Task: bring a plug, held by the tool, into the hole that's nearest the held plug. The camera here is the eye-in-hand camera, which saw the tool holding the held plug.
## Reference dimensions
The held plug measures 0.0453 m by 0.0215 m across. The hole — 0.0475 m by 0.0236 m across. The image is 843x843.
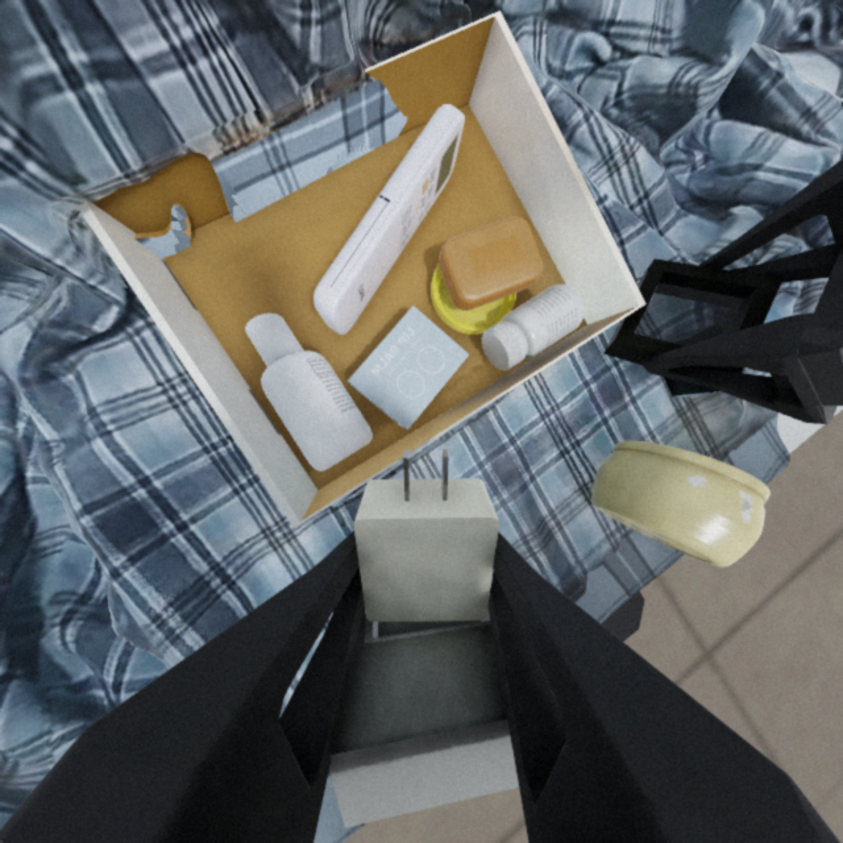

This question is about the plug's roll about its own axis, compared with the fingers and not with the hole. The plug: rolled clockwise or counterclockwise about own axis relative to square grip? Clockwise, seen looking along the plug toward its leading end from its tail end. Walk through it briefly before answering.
Across its leading end, its midline runs from [372, 594] to [479, 593]
Square in the fingers, that would run from [373, 591] to [480, 595]
So it's rolled about 3° counterclockwise
Answer: counterclockwise
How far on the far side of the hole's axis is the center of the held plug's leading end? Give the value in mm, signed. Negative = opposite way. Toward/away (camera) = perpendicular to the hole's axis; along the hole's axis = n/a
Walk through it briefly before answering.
Leading end at [426, 593], hole at [431, 597]
Gap along the axis ≈ 3.0 mm
Pushed straight in, it lands at [426, 599]
Its miss has a component of 1.2 px towards the camera
Scale that way ≈ 2.37 px/mm
Offset = 1.2 / 2.37 = 0.5 mm
Answer: -0.5
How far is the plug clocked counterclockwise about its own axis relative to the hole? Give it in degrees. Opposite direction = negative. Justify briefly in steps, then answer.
Across its leading end, its midline runs from [372, 594] to [479, 593]
Matched to the hole, that would run from [371, 601] to [477, 586]
So it's rolled about 7° clockwise
Answer: -7
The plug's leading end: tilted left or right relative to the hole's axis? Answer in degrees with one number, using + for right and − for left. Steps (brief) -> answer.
Leading end at [426, 593]
50 mm back along its center line: [425, 493]
If it were straight, that would be at [425, 490]
The difference has a component of 0.6 px right
At about 2.89 px/mm, that's 0.6 / 2.89 = 0.2 mm
Its tail end leans asin(0.2 / 50) = 0° that way
Answer: 0
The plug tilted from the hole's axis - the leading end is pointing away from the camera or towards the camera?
away
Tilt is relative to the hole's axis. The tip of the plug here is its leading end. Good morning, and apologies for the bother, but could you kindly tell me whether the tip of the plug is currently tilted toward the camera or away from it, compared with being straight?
Away
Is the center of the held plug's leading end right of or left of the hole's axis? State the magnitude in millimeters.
left, 2.0 mm
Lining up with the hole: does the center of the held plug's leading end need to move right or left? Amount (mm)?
right, 2.0 mm
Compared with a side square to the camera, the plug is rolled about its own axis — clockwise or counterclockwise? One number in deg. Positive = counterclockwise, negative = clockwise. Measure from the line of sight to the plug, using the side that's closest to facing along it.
1
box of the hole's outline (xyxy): [372, 566, 496, 638]
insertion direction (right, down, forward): [0.01, 0.94, 0.33]
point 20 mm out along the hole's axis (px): [431, 561]
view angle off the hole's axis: 36°
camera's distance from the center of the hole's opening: 12.9 cm
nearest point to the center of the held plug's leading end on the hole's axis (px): [431, 592]
